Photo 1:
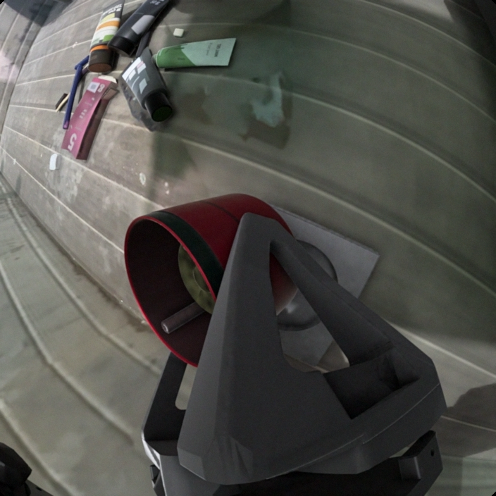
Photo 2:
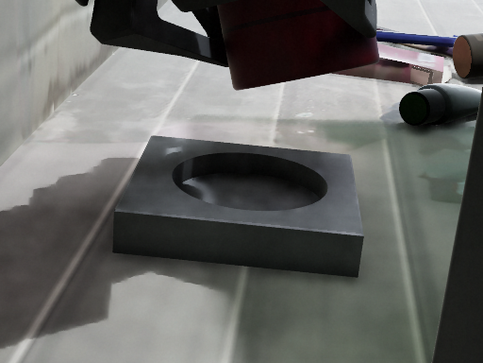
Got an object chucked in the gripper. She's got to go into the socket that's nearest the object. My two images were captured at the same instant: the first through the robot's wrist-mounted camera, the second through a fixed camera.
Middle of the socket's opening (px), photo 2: (250, 179)
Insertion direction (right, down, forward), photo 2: [-0.08, 0.93, 0.36]
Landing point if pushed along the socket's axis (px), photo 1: (265, 245)
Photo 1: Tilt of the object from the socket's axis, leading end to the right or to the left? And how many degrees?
18.6° right
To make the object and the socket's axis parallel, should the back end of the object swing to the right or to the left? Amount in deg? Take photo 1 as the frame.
18.6° right
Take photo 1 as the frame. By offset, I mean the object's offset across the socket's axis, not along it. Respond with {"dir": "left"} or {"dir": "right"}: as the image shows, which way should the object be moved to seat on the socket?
{"dir": "right"}
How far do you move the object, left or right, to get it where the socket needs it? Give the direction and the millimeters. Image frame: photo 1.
17.3 mm right
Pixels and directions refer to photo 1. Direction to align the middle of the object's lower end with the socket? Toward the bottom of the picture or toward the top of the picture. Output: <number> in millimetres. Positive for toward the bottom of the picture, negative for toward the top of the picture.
28.6
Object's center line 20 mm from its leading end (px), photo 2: (298, 32)
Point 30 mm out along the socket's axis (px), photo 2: (256, 113)
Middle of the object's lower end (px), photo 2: (306, 76)
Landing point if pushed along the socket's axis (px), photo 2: (296, 163)
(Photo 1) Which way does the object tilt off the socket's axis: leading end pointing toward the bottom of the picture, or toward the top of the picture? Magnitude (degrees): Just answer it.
10.2° up
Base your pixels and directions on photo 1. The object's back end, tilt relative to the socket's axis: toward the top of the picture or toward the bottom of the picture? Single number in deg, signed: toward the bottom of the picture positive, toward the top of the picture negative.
10.2
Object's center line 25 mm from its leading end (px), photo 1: (210, 275)
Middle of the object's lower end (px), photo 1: (244, 256)
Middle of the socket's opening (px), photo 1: (288, 287)
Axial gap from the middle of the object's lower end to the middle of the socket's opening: 40.8 mm
